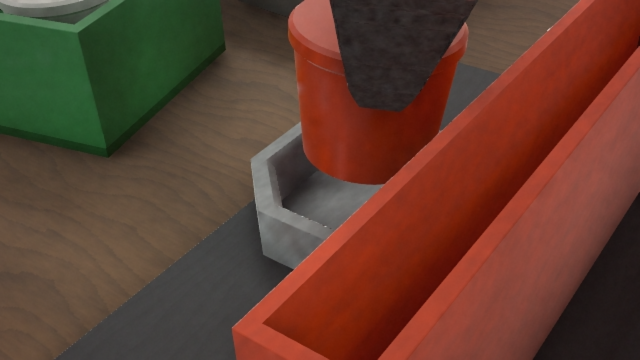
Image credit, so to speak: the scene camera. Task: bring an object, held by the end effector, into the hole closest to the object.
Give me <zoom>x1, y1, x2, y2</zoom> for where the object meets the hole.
<zoom>200, 20, 540, 360</zoom>
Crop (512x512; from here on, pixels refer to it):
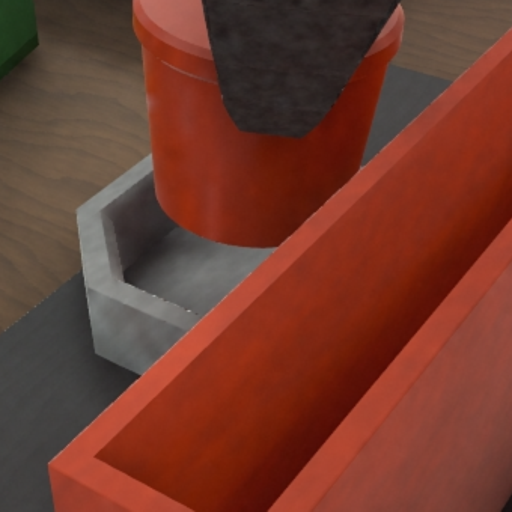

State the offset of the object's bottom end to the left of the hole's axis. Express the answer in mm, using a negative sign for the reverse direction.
-2

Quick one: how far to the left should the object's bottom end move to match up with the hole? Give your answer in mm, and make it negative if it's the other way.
2

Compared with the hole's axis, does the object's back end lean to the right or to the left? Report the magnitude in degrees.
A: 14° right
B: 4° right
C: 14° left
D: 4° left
B

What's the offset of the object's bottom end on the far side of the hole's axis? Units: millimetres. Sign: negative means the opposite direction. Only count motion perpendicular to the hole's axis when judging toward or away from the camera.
0

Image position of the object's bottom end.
(252, 191)

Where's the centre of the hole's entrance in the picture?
(242, 225)

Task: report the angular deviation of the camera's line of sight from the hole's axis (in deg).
54

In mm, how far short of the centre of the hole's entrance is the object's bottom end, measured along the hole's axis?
6 mm

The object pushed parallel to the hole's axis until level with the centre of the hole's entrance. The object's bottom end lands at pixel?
(252, 223)
